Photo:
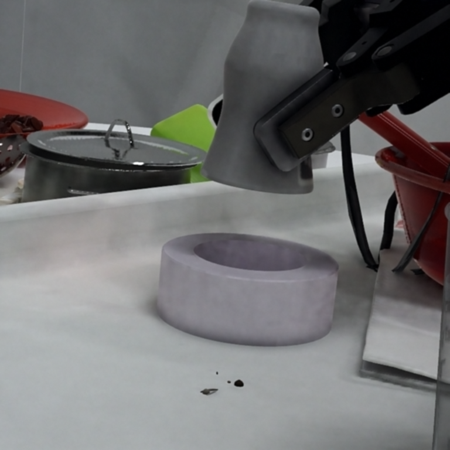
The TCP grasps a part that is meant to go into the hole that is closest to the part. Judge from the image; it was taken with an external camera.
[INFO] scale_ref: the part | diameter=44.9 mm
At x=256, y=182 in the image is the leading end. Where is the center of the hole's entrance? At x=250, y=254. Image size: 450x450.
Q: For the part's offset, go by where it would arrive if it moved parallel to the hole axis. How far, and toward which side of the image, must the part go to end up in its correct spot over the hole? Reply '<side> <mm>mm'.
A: right 1mm
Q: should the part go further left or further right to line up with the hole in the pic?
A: further right
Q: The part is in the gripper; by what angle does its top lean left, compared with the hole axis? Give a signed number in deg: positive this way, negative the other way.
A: -3
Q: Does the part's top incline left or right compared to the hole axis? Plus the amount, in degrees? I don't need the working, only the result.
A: 3° right
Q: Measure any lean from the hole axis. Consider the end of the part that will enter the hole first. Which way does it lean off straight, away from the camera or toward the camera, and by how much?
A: Toward the camera, 2°
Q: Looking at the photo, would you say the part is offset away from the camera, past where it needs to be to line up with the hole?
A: No
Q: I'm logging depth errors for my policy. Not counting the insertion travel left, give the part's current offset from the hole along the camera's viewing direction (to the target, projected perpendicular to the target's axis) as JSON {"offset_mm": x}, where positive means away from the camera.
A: {"offset_mm": -3}
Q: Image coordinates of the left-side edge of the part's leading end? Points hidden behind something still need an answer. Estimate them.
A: x=199, y=173
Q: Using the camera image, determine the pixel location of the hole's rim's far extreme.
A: x=251, y=241
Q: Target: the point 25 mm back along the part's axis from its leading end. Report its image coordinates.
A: x=266, y=119
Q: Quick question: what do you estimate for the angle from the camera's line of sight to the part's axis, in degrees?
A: 81
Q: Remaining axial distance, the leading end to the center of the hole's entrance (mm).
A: 30 mm
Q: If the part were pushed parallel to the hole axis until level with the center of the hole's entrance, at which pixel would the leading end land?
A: x=248, y=256
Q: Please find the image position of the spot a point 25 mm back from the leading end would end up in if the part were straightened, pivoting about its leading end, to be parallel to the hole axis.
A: x=263, y=118
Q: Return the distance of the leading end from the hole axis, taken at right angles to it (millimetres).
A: 4
